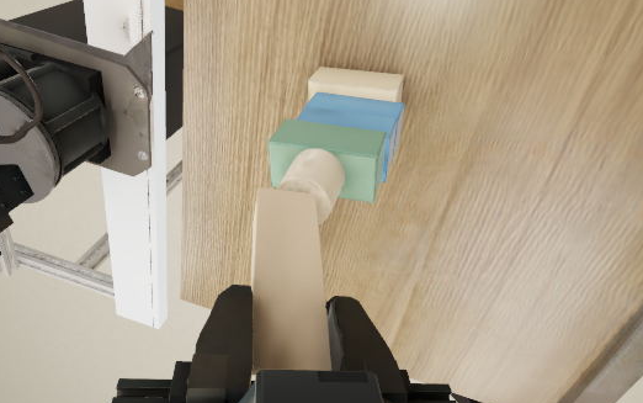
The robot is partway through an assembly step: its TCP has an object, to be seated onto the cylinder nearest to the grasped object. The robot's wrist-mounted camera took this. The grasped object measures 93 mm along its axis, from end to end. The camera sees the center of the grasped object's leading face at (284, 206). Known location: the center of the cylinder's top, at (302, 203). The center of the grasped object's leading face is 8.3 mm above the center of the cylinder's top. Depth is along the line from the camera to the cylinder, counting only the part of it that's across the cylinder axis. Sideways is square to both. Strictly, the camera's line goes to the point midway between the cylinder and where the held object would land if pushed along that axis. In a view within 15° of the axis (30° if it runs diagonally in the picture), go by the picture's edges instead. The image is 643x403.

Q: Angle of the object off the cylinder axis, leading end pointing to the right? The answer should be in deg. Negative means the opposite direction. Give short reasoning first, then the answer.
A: Leading end at (284, 206)
50 mm back along its center line: (287, 279)
If it were straight, that would be at (243, 275)
The difference has a component of 40.1 px to the right
At about 2.52 px/mm, that's 40.1 / 2.52 = 15.9 mm
Its rear end leans asin(15.9 / 50) = 19° that way, so its leading end points to the left
=> -19
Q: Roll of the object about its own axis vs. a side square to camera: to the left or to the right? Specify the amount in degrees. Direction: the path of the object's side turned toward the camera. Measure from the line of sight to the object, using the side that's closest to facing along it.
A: 11° right
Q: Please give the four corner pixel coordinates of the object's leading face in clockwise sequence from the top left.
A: (257, 186), (316, 193), (309, 224), (253, 218)
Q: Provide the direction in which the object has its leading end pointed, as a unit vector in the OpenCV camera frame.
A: [-0.10, -0.57, 0.81]
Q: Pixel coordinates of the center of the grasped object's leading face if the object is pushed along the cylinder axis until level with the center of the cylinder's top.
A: (289, 196)
